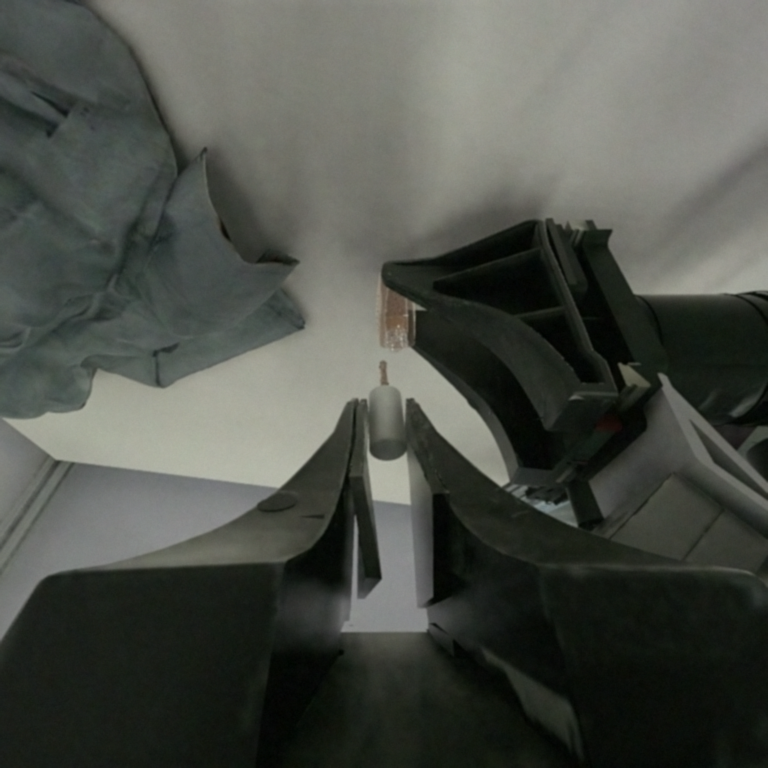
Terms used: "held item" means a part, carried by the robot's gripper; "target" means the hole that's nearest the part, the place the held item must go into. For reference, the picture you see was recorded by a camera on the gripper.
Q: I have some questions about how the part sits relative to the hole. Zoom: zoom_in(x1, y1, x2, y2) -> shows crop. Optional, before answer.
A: zoom_in(320, 330, 420, 430)
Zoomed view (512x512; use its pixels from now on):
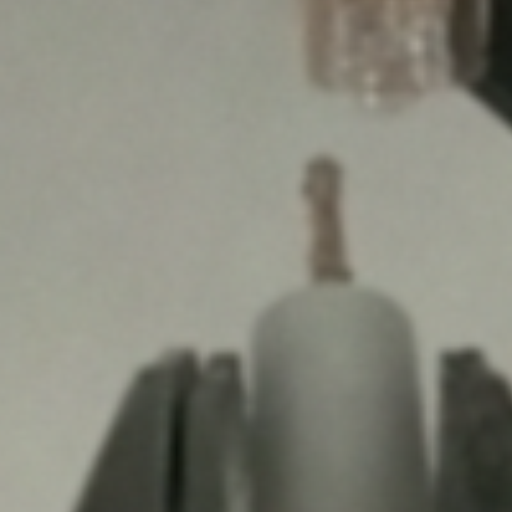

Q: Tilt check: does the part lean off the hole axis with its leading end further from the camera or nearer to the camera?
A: further

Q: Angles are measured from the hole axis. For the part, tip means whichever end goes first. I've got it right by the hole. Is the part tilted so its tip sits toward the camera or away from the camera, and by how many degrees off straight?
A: Tip away from the camera, 10°

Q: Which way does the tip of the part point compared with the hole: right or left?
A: Left

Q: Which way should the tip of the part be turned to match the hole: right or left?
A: Right

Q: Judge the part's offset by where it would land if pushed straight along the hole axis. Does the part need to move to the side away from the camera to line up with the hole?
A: No

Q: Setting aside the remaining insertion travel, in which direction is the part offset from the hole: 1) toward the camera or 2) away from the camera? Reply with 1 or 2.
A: 2

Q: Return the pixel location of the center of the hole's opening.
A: [388, 90]

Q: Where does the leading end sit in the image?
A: [321, 166]

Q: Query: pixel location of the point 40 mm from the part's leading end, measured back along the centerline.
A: [339, 476]

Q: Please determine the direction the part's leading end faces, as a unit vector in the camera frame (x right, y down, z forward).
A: [-0.04, -0.68, 0.74]

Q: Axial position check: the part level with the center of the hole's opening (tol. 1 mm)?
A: no

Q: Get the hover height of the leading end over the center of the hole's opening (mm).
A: 6.4 mm

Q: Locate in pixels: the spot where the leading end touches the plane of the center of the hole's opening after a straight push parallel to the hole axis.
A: [324, 118]

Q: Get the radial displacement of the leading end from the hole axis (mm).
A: 7.7 mm
